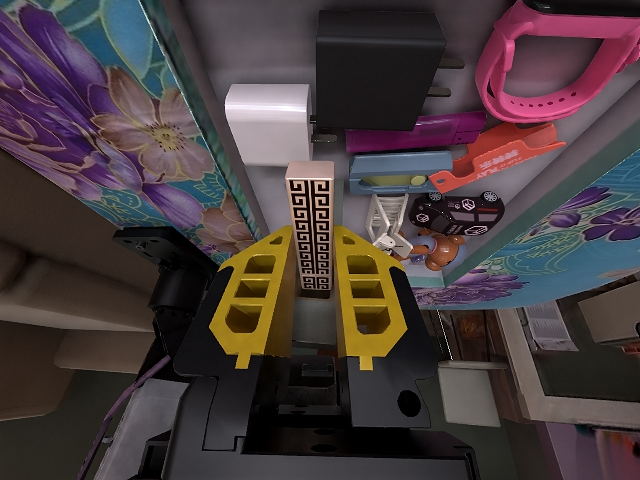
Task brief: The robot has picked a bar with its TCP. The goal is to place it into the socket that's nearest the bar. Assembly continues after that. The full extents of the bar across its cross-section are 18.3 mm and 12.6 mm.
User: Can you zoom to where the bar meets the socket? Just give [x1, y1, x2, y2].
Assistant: [250, 200, 390, 340]
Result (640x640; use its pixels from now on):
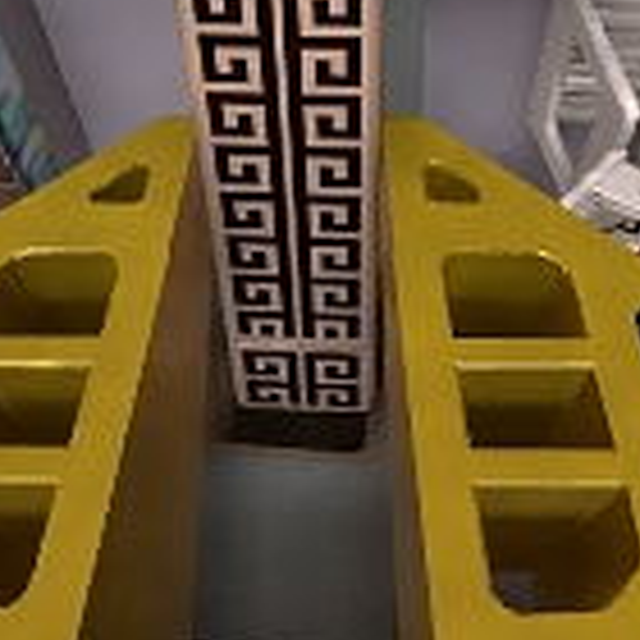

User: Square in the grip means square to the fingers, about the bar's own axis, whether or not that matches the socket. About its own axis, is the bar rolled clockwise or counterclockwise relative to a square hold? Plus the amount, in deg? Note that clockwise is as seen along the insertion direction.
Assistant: 2° clockwise

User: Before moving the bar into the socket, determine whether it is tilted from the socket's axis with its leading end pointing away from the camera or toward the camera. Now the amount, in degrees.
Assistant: 12° toward

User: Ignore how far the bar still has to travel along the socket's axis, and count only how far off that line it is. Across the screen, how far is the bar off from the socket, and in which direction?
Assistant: 2.2 mm to the right

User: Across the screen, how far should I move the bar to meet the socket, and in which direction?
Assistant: 2.2 mm to the left

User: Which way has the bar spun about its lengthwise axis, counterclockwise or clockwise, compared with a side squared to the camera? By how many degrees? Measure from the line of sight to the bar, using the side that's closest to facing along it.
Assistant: 7° clockwise

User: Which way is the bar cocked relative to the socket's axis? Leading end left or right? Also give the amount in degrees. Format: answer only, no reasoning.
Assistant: 1° left

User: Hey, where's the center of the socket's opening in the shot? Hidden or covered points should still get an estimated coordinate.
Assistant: (292, 393)

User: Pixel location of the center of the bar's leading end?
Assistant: (306, 373)

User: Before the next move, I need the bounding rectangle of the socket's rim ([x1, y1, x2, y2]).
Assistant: [210, 336, 371, 454]

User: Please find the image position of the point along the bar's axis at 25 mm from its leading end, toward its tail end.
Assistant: (299, 263)

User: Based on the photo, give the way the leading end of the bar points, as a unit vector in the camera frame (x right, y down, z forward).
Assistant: [0.02, 0.66, 0.75]

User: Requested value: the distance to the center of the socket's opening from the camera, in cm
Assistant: 15.5 cm

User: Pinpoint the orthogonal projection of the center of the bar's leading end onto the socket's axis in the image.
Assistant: (291, 386)

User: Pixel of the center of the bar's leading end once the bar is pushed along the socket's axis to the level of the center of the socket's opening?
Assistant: (307, 381)

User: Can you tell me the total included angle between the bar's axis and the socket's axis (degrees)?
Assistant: 12
